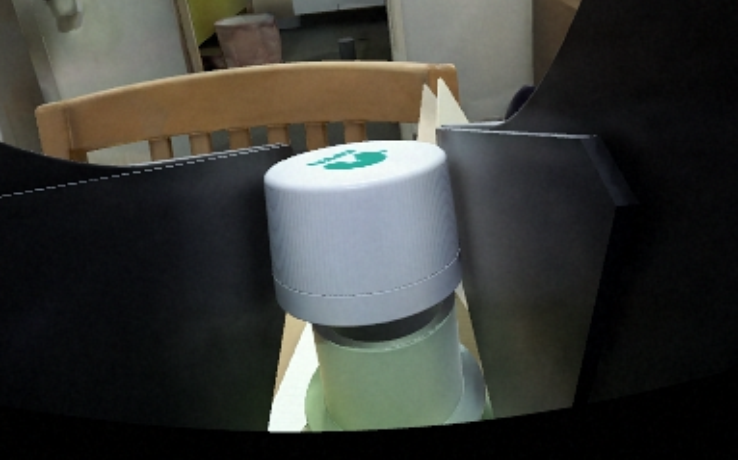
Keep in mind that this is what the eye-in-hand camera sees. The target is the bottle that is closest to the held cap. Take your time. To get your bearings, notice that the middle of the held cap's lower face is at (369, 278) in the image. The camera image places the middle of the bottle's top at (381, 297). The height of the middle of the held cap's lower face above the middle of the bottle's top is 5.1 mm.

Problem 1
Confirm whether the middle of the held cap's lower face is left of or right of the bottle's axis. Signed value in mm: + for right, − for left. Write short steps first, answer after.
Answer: Leading end at (369, 278), bottle at (381, 297)
Gap along the axis ≈ 5.1 mm
Pushed straight on, it lands at (373, 304)
Its miss has a component of 9.0 px left
Scale that way ≈ 5.86 px/mm
Offset = 9.0 / 5.86 = 1.5 mm
Answer: -1.5

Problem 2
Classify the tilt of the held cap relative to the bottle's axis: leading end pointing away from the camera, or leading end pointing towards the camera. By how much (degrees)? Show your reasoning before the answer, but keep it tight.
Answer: If it were straight, the held cap would be seen about 55° from end-on
It's seen about 66° from end-on
Its upper end leans 66 - 55 = 11° away from the camera, so its leading end points towards the camera
Answer: Towards, 11 degrees
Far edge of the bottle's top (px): (375, 255)
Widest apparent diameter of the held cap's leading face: 188 px
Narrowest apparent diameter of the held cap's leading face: 80 px
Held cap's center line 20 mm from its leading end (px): (355, 162)
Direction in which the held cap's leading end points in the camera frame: [0.12, 0.99, 0.12]
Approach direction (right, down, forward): [0.11, 0.94, 0.32]
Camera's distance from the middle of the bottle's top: 10.6 cm
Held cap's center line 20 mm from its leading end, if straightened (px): (354, 170)
